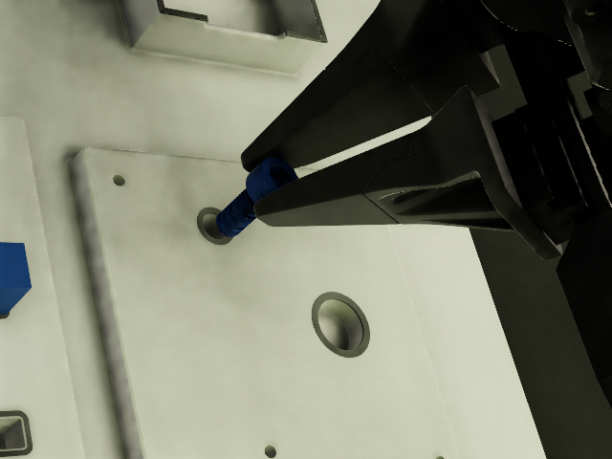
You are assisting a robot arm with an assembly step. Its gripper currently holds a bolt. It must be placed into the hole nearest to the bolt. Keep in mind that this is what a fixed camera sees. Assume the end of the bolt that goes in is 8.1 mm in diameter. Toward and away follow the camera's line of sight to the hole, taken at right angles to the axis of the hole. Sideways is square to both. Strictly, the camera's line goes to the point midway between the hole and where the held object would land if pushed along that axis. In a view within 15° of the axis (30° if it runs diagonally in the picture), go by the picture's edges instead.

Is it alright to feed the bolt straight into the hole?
No. Move the bolt 2.2 mm toward the top of the picture and 5.1 mm further from the camera. Then slide it straight in.
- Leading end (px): (226, 225)
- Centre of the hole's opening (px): (215, 225)
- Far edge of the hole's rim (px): (223, 218)
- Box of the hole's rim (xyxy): [202, 212, 228, 239]
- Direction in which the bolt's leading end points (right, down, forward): [-0.56, 0.47, 0.68]
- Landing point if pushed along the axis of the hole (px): (211, 239)
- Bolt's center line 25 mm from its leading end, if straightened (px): (273, 183)
